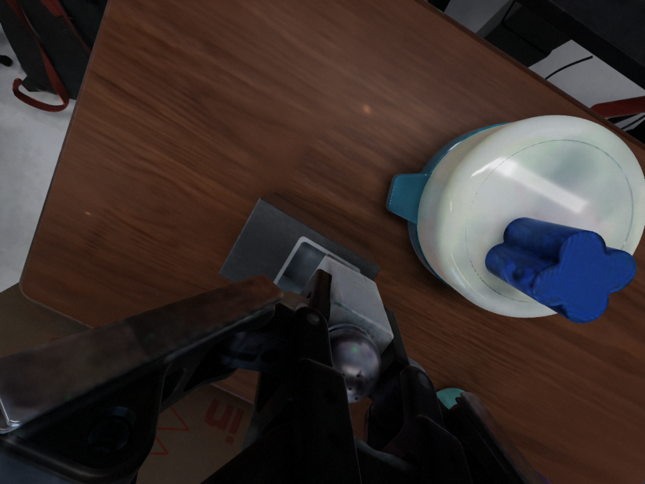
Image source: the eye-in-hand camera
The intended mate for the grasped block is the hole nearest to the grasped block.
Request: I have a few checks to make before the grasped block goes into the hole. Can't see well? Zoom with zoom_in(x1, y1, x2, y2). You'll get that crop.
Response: zoom_in(210, 200, 470, 460)
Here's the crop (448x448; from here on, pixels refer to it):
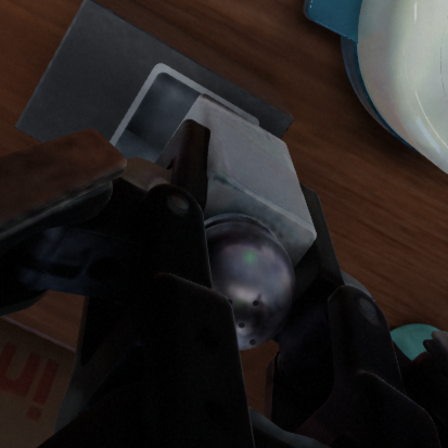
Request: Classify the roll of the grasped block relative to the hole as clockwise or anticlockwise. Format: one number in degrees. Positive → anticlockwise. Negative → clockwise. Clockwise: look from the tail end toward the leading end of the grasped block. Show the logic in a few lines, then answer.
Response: Across its leading end, its midline runs from (174, 132) to (259, 183)
Matched to the hole, that would run from (173, 133) to (259, 181)
So it's rolled about 1° clockwise
Answer: -1
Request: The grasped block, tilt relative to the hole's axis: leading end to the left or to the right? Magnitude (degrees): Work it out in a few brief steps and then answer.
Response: Leading end at (217, 157)
50 mm back along its center line: (228, 237)
If it were straight, that would be at (223, 239)
The difference has a component of 5.3 px to the right
At about 4.14 px/mm, that's 5.3 / 4.14 = 1.3 mm
Its tail end leans asin(1.3 / 50) = 1° that way, so its leading end points to the left
Answer: 1° left
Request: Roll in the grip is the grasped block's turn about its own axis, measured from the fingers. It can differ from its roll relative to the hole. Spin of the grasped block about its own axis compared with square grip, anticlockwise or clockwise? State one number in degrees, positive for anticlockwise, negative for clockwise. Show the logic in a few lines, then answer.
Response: Across its leading end, its midline runs from (174, 132) to (259, 183)
Square in the fingers, that would run from (173, 132) to (259, 182)
So it's rolled about 1° clockwise
Answer: -1
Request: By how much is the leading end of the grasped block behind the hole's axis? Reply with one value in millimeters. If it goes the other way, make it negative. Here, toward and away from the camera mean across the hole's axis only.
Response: +2.0
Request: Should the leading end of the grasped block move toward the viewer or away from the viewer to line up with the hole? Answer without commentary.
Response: Toward
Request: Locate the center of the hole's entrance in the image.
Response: (179, 140)
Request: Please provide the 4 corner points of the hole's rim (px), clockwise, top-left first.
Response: (160, 69), (253, 123), (197, 206), (107, 156)
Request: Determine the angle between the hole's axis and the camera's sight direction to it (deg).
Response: 21
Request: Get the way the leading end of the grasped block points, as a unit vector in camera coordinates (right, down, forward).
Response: [-0.01, -0.22, 0.98]
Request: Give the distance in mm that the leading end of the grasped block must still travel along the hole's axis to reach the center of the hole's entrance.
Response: 10.4 mm
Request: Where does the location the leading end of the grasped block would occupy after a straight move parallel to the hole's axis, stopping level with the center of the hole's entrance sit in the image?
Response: (216, 146)
